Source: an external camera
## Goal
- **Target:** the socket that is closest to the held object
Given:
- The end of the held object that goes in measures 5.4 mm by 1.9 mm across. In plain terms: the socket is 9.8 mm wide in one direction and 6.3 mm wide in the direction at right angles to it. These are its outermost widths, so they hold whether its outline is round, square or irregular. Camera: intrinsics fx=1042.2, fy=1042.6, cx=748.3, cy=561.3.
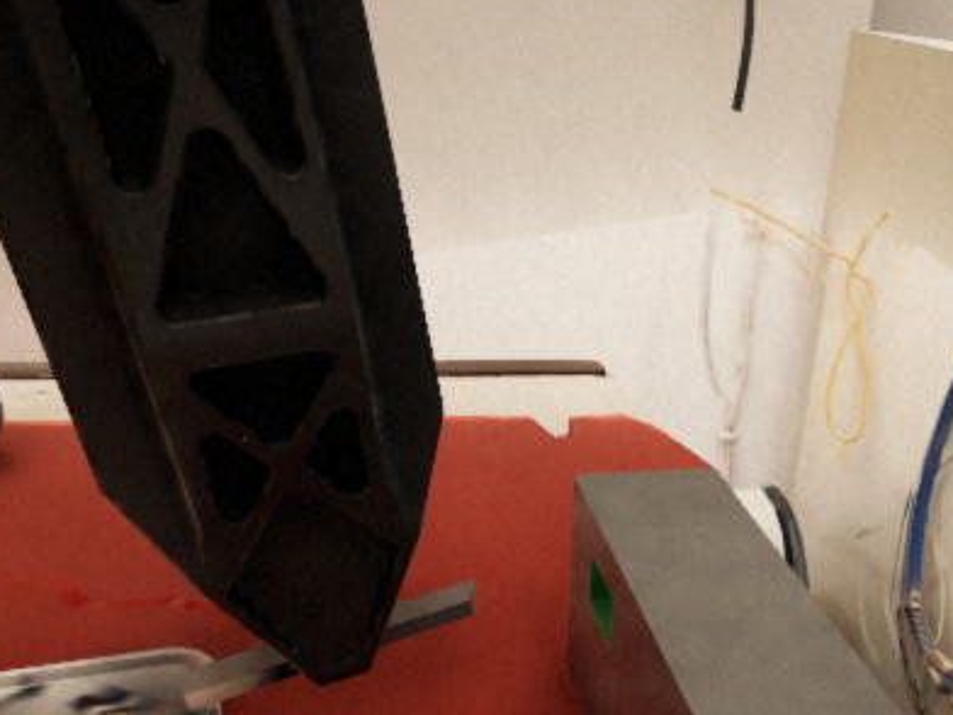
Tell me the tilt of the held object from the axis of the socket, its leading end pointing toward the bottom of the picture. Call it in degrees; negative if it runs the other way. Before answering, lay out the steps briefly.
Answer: Leading end at (480,593)
30 mm back along its center line: (198,685)
If it were straight, that would be at (184,618)
The difference has a component of 67.8 px toward the bottom of the picture
At about 9.65 px/mm, that's 67.8 / 9.65 = 7.0 mm
Its tail end leans asin(7.0 / 30) = 13° that way, so its leading end points toward the top of the picture
Answer: -13

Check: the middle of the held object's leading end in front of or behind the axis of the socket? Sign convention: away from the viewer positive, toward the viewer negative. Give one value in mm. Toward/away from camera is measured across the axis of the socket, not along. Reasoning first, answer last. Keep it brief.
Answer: Leading end at (480,593), socket at (600,599)
Gap along the axis ≈ 13.0 mm
Pushed straight in, it lands at (592,584)
Its miss has a component of 6.9 px away from the viewer
Scale that way ≈ 1.89 px/mm
Offset = 6.9 / 1.89 = 3.7 mm
Answer: 3.7

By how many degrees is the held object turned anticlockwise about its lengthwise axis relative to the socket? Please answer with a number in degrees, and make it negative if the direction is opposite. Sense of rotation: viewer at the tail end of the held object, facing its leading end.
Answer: 9
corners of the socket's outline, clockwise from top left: (592,554), (612,598), (609,645), (589,599)
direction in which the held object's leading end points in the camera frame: [0.88, -0.31, 0.37]
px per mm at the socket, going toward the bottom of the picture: 8.7
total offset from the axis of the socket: 4.1 mm
